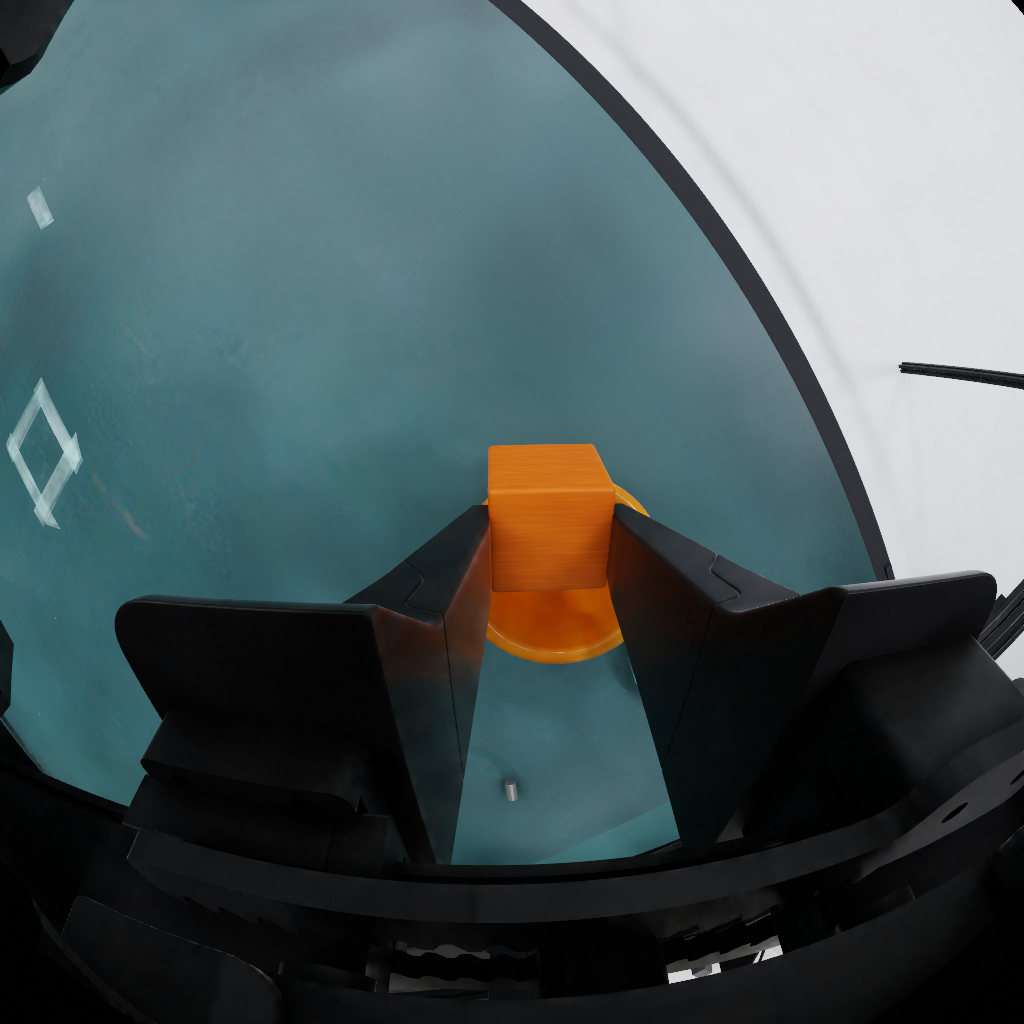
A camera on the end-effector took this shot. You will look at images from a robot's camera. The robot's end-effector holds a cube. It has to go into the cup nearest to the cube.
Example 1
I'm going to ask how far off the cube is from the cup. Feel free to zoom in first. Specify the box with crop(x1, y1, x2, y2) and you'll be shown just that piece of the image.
crop(120, 200, 690, 770)
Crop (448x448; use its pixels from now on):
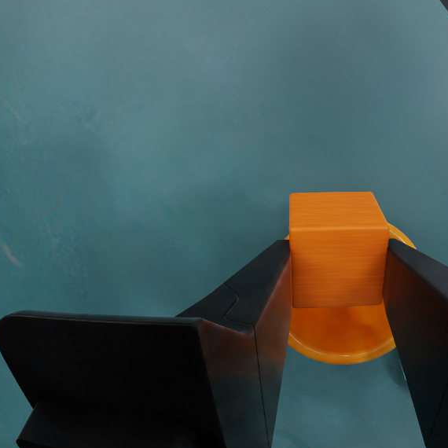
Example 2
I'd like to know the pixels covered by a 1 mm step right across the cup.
2.8
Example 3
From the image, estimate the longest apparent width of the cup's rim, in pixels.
141 px
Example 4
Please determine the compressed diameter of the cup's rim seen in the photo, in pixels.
128 px
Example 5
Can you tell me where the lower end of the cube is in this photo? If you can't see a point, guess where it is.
(330, 228)
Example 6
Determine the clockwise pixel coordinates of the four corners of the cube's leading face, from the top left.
(289, 192), (372, 190), (367, 260), (291, 263)
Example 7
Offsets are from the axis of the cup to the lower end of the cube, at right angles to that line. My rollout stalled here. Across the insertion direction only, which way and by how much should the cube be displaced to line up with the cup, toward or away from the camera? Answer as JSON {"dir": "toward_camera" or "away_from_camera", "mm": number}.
{"dir": "away_from_camera", "mm": 27.5}
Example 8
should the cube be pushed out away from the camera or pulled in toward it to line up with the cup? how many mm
pushed out away from the camera, 27.5 mm
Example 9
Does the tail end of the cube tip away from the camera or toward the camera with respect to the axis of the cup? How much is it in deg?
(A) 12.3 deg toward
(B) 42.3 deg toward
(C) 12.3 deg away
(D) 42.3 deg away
C
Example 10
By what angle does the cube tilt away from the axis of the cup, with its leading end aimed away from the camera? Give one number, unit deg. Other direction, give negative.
-12.3
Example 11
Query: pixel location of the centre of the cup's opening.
(346, 297)
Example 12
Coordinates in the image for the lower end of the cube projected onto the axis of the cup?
(347, 304)
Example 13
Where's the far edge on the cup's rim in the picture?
(353, 356)
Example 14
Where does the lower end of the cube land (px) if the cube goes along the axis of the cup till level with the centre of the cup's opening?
(330, 223)
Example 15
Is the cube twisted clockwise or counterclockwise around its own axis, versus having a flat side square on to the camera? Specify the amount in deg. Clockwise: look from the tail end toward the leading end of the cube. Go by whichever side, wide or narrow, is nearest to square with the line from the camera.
clockwise, 11.0 deg
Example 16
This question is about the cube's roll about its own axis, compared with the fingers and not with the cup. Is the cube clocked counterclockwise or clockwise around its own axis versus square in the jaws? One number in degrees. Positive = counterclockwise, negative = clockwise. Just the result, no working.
0.4
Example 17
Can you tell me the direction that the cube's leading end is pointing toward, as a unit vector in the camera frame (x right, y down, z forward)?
[-0.04, -0.48, 0.88]
